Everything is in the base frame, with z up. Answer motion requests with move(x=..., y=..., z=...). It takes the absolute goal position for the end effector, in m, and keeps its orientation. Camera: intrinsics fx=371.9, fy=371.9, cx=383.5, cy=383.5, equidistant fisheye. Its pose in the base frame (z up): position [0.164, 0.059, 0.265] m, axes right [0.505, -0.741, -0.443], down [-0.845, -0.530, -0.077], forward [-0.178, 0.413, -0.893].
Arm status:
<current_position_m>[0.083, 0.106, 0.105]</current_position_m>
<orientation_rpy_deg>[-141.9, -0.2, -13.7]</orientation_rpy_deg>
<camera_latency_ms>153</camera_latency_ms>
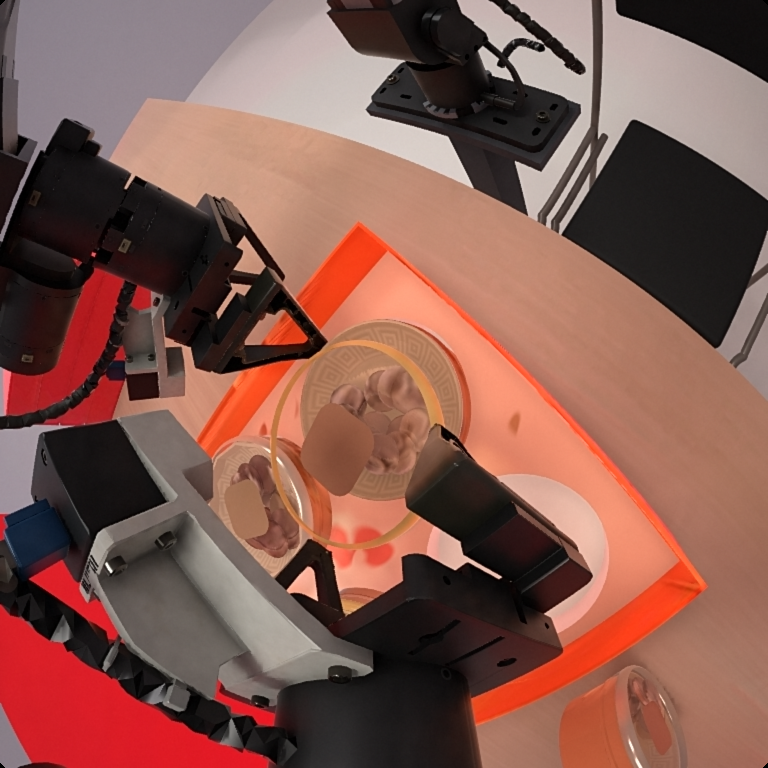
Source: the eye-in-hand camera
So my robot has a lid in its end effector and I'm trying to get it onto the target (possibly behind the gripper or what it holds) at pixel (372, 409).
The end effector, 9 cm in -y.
move(x=0.083, y=0.016, z=0.105)

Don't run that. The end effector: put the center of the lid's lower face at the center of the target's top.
move(x=0.101, y=0.115, z=0.089)

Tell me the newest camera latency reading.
153 ms
